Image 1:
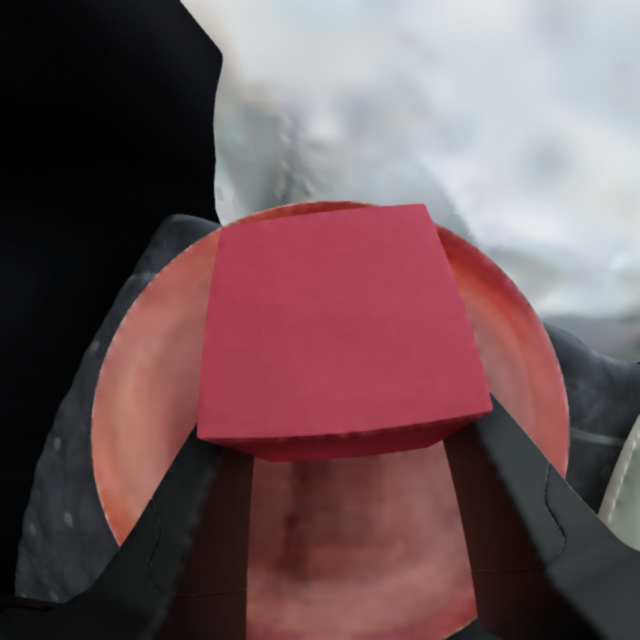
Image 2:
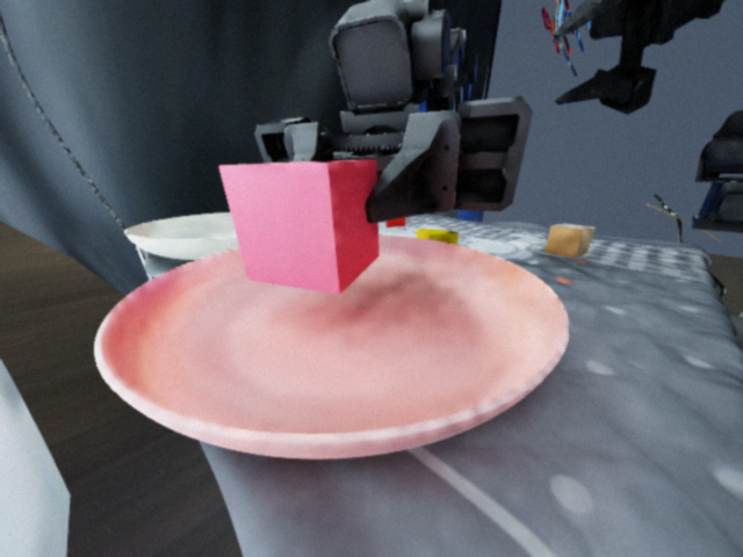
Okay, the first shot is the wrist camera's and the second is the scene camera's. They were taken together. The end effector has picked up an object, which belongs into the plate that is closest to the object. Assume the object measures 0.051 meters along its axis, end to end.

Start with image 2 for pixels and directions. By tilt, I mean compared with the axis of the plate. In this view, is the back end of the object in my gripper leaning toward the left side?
Yes
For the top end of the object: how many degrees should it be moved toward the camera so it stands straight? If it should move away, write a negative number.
-3°
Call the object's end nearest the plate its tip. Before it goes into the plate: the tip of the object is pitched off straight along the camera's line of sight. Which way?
Away from the lens
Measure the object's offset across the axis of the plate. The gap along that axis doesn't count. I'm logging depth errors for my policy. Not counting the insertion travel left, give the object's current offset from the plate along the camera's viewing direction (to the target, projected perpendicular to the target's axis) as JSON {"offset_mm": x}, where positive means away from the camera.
{"offset_mm": -1.9}
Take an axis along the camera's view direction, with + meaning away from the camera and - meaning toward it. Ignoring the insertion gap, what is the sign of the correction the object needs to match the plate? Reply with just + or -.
+
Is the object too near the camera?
Yes
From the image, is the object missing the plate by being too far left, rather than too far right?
Yes
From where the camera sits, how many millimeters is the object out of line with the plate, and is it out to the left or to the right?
15.2 mm, to the left
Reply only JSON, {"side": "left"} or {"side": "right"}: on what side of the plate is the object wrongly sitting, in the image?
{"side": "left"}
